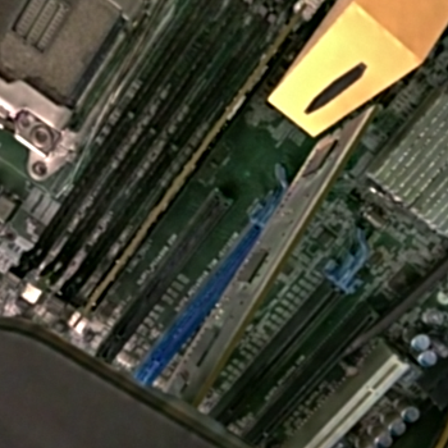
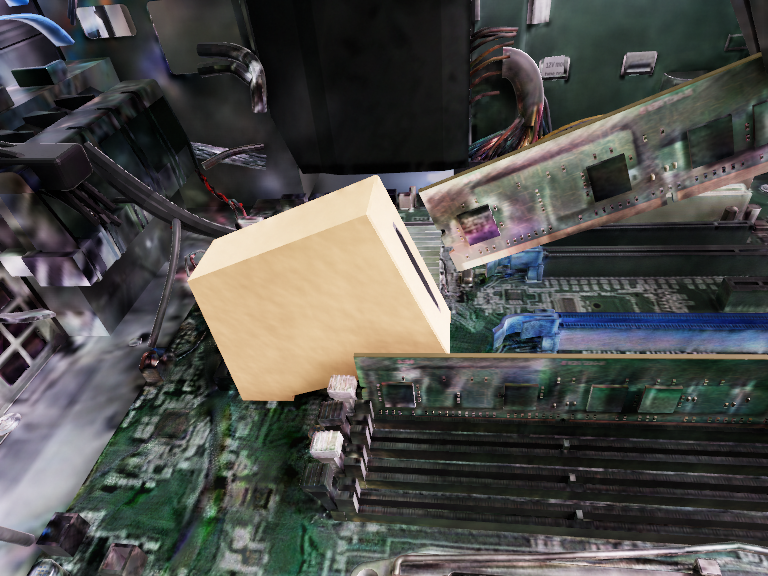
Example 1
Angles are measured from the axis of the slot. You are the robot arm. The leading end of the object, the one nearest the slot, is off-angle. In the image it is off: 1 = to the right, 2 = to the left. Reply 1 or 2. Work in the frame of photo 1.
2
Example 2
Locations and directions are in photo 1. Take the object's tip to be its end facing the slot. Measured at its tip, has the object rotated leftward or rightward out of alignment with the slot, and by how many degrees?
Leftward, 2°
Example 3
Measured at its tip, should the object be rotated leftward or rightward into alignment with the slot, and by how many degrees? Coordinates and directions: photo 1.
Rightward, 2°
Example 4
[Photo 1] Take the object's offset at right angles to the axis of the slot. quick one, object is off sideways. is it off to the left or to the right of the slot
to the right
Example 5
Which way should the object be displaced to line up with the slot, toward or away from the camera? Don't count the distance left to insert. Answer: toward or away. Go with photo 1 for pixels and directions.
away
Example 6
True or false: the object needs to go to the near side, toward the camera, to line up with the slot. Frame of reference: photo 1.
False
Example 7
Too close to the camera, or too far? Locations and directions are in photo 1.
Too close.
